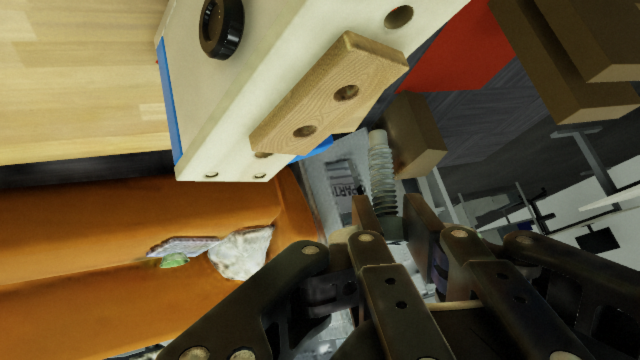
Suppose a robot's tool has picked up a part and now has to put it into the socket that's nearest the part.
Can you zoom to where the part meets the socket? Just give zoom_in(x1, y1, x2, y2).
zoom_in(260, 50, 430, 220)
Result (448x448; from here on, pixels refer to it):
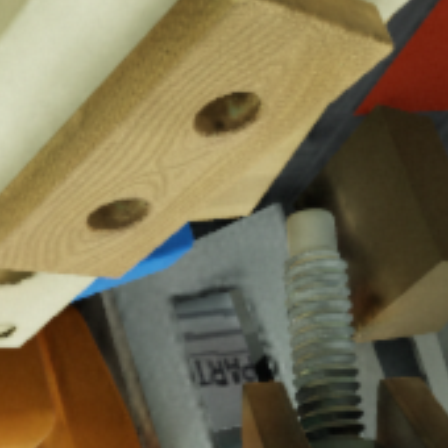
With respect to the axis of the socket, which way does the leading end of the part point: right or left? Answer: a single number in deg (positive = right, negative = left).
13
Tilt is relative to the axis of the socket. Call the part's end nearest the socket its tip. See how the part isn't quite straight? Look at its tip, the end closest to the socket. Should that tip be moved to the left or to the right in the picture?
Left
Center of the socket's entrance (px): (228, 115)
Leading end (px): (309, 217)
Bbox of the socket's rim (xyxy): [194, 93, 262, 136]
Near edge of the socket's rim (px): (221, 97)
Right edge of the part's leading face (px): (333, 214)
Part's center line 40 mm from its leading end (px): (331, 437)
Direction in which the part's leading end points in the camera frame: [-0.05, -0.95, 0.30]
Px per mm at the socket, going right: 5.4
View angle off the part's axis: 66 deg
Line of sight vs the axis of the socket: 59 deg
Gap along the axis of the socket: 25 mm
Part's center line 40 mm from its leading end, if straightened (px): (388, 425)
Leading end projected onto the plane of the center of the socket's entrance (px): (266, 102)
